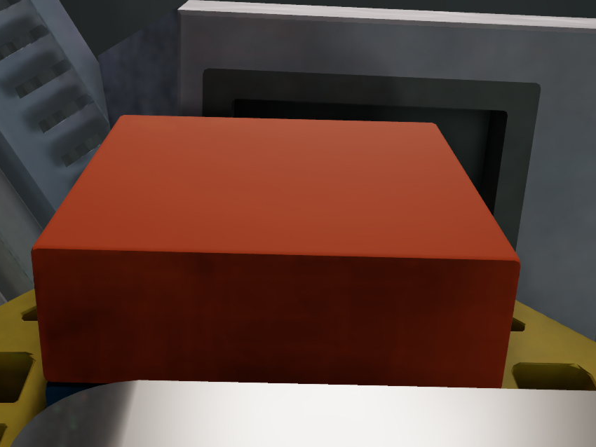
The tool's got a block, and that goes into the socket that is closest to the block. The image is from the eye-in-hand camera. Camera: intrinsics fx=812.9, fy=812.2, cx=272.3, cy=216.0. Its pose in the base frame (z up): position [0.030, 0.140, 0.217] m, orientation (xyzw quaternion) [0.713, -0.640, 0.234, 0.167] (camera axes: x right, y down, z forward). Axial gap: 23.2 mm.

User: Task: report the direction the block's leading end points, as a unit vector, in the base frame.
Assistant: [0.49, -0.46, -0.74]

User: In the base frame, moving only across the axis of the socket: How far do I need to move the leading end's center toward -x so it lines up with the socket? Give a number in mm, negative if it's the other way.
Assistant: 1.8

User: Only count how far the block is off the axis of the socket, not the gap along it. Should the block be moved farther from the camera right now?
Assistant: Yes

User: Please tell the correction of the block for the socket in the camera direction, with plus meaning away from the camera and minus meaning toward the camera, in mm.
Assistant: +6.0 mm

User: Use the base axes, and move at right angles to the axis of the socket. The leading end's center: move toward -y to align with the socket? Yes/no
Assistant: Yes

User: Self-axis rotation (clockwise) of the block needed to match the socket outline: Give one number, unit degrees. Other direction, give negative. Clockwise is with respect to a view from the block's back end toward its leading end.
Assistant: 1

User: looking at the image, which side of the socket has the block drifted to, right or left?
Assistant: left

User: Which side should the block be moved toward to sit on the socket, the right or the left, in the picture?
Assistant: right

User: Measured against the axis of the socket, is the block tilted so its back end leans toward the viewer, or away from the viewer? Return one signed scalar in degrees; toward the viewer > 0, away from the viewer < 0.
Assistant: -3

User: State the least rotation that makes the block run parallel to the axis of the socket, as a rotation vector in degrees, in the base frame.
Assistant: [0, 3, -2]

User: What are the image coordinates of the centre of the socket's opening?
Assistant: [359, 233]

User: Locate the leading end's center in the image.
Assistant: [274, 260]

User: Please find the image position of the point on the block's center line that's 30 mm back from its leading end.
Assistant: [272, 344]

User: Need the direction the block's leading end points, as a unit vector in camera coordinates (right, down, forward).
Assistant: [0.01, -0.39, 0.92]

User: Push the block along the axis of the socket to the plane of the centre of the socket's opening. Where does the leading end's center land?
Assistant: [274, 218]
